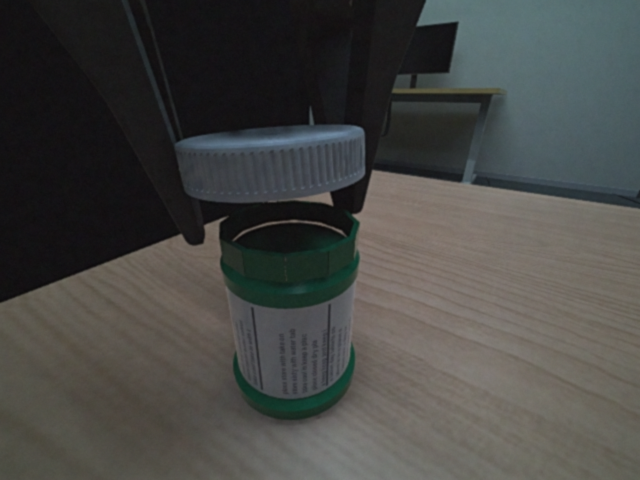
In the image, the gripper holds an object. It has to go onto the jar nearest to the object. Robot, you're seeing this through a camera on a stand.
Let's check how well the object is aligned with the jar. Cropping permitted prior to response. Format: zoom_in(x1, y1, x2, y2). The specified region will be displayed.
zoom_in(140, 100, 410, 370)
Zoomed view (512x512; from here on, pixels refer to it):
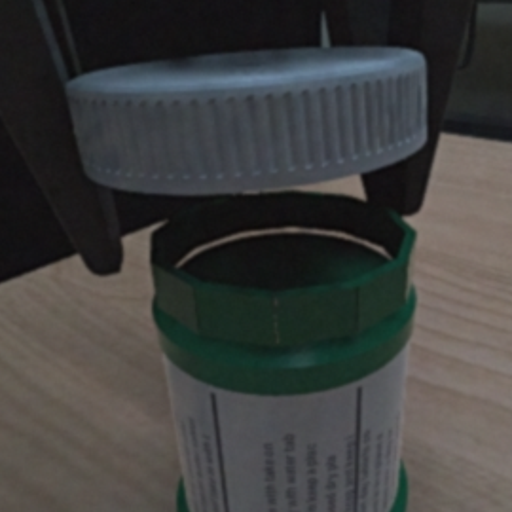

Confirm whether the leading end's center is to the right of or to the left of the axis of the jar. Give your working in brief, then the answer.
Leading end at x=260, y=141, jar at x=285, y=231
Gap along the axis ≈ 11.9 mm
Pushed straight on, it lands at x=265, y=229
Its miss has a component of 19.6 px to the left
Scale that way ≈ 7.5 px/mm
Offset = 19.6 / 7.5 = 2.6 mm
Final answer: left

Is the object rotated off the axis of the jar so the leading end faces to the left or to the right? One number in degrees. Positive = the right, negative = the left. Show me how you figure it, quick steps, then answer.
Leading end at x=260, y=141
10 mm back along its center line: x=249, y=56
If it were straight, that would be at x=256, y=56
The difference has a component of 6.2 px to the left
At about 8.66 px/mm, that's 6.2 / 8.66 = 0.7 mm
Its upper end leans asin(0.7 / 10) = 4° that way, so its leading end points to the right
Final answer: +4

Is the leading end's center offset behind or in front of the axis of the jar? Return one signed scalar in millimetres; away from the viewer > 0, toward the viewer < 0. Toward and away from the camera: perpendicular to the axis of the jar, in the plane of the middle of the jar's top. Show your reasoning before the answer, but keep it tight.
Leading end at x=260, y=141, jar at x=285, y=231
Gap along the axis ≈ 11.9 mm
Pushed straight on, it lands at x=265, y=229
Its miss has a component of 2.7 px away from the viewer
Scale that way ≈ 2.87 px/mm
Offset = 2.7 / 2.87 = 0.9 mm
Final answer: +0.9

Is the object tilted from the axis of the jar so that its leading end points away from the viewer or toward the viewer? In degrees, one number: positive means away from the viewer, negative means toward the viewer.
-1

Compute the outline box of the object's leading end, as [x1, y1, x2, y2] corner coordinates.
[84, 111, 426, 194]

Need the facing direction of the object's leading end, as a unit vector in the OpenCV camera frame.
[0.06, 0.90, 0.43]

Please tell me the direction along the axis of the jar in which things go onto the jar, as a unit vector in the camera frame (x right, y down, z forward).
[-0.01, 0.90, 0.44]
